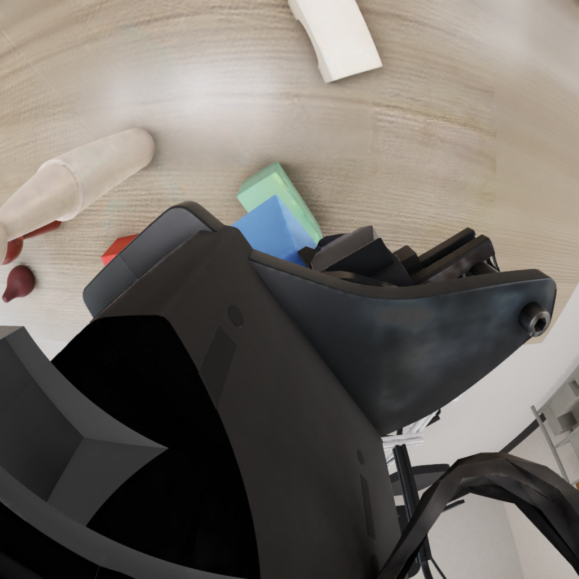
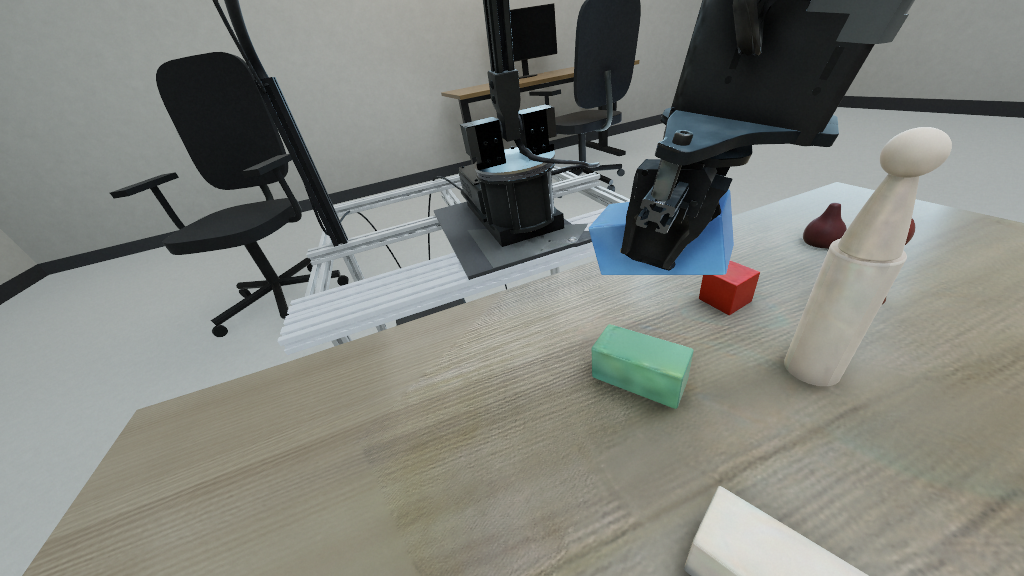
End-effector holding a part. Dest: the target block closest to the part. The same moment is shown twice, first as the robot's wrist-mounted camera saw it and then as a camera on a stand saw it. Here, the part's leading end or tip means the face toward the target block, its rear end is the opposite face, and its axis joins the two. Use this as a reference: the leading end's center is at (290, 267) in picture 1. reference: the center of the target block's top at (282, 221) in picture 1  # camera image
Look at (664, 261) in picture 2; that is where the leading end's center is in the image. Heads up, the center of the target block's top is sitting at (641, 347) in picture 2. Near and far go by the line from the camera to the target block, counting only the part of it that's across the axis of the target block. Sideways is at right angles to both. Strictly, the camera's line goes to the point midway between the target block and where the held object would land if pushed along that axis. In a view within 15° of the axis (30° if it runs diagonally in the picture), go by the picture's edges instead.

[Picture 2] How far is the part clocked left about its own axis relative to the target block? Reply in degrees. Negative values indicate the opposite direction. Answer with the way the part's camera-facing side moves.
-1

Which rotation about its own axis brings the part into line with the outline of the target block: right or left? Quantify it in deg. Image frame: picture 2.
left, 1°
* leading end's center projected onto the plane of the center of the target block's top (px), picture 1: (285, 201)
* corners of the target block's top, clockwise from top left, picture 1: (234, 196), (277, 169), (326, 245), (286, 266)

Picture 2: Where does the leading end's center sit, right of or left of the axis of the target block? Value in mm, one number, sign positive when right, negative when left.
7.9

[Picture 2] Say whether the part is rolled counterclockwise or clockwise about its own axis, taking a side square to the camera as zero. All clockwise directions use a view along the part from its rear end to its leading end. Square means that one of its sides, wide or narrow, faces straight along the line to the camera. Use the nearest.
clockwise

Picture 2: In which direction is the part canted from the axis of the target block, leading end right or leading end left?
right
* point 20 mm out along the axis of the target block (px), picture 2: (643, 324)
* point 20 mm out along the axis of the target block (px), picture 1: (283, 236)
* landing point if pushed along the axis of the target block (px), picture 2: (653, 361)

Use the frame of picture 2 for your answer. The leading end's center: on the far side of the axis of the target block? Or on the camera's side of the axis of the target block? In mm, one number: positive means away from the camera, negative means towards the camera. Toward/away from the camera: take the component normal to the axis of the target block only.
-10.7

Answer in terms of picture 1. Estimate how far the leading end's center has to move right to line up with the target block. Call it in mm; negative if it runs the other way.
-2.4

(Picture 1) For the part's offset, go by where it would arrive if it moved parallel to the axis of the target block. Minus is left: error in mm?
2.4 mm
